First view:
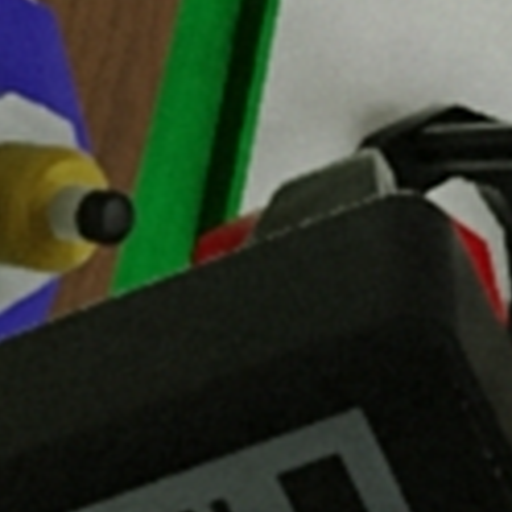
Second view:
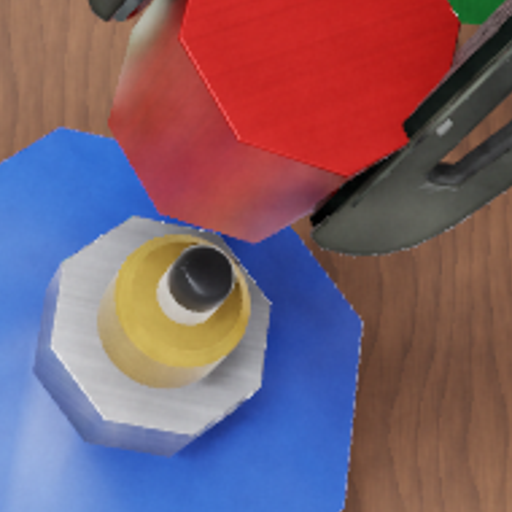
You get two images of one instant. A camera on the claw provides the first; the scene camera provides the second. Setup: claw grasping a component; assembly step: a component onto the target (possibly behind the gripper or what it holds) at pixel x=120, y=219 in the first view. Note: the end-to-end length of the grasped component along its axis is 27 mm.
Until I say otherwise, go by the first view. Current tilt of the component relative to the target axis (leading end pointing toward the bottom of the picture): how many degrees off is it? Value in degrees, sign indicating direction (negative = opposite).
6
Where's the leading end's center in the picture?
(251, 320)
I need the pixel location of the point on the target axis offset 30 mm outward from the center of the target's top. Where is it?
(303, 246)
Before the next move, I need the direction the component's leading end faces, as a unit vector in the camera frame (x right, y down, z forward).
[-0.83, 0.08, 0.55]
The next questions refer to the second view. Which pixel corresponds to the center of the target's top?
(207, 271)
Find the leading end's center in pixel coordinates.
(234, 116)
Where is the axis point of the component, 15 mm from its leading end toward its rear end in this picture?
(281, 71)
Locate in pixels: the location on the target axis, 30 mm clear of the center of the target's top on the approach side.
(287, 175)
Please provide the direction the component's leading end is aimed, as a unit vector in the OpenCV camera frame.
[-0.34, 0.16, 0.93]
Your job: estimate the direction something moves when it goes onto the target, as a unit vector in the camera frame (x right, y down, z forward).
[-0.32, 0.27, 0.91]
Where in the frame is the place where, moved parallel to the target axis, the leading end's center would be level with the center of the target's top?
(181, 192)
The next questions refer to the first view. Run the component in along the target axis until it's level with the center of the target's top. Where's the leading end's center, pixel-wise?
(118, 295)
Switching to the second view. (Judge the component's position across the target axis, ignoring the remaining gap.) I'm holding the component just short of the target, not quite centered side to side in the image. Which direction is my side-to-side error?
Leftward.
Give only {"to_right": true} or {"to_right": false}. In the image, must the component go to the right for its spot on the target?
{"to_right": true}
